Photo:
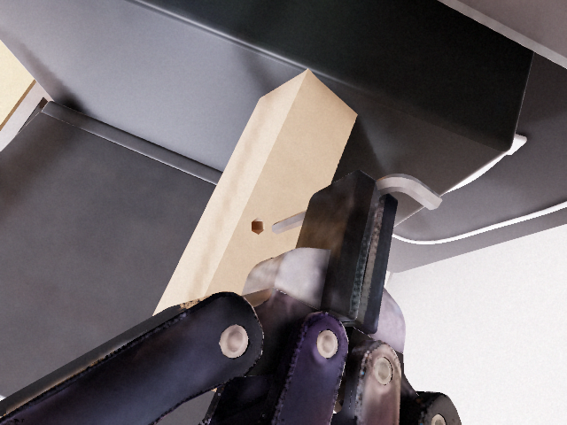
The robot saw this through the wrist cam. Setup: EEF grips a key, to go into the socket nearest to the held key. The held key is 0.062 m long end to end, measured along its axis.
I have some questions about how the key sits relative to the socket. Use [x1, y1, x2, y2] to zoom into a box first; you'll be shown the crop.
[170, 120, 340, 290]
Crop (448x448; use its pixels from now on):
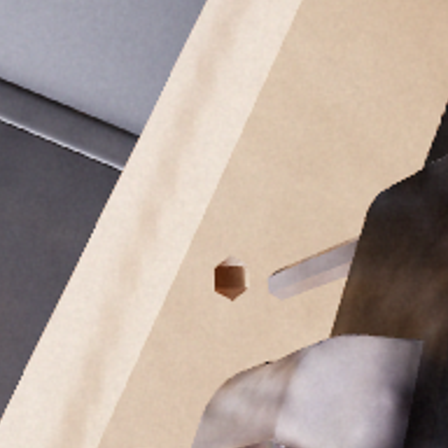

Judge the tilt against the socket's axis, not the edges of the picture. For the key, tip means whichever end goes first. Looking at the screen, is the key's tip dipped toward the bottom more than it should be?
Yes

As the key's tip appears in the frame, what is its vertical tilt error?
Tip tilted down

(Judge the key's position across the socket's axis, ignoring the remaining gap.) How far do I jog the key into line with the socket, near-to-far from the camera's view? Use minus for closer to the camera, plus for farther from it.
+9 mm

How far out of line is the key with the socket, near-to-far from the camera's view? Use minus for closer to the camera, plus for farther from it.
-9 mm
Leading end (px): (279, 285)
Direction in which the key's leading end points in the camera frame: [-0.52, 0.23, 0.82]
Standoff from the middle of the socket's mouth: 30 mm
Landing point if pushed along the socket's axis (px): (185, 286)
